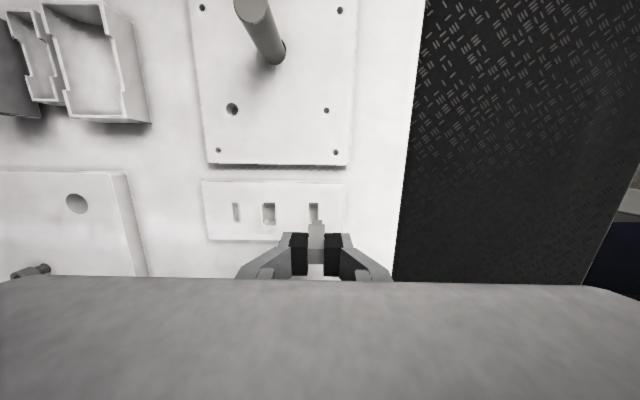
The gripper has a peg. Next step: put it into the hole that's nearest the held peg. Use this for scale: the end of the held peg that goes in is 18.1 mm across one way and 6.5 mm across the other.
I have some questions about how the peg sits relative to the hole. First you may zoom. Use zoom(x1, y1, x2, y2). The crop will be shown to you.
zoom(270, 190, 370, 290)
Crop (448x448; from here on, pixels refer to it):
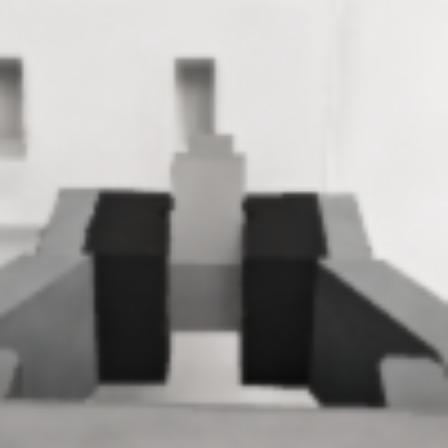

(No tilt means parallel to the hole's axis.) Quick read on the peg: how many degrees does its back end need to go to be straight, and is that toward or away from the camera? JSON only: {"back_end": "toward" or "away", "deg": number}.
{"back_end": "toward", "deg": 5}

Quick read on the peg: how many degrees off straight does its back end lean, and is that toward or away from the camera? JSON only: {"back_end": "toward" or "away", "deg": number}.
{"back_end": "away", "deg": 5}

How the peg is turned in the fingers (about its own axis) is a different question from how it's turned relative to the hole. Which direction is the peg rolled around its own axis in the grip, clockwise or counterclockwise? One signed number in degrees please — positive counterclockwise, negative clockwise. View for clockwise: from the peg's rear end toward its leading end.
0

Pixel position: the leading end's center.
(210, 191)

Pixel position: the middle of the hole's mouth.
(193, 113)

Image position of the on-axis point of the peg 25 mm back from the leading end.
(205, 295)

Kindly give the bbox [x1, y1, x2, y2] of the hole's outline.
[172, 59, 216, 165]

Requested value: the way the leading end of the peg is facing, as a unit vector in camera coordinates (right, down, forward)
[0.01, -0.33, 0.94]

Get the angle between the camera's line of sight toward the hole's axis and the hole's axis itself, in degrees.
19°

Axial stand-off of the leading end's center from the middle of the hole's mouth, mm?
Unclear at this size: probably 24 to 41 mm. A closer look would settle it.

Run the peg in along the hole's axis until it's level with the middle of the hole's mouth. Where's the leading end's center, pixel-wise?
(213, 114)

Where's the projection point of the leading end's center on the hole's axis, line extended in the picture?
(185, 190)
